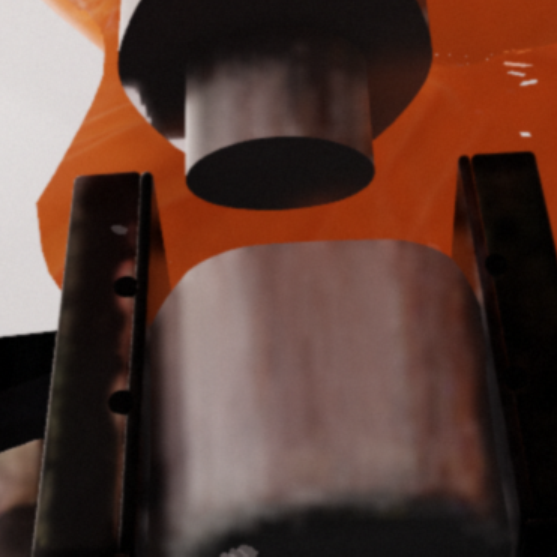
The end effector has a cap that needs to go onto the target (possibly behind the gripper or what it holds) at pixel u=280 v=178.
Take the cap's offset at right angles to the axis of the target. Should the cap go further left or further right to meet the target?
left
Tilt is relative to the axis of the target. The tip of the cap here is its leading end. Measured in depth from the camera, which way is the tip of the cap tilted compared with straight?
Away from the camera
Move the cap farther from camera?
No
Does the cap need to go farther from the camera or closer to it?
Closer to the camera, by 2.7 mm.
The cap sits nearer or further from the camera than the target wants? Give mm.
Further, 2.7 mm.
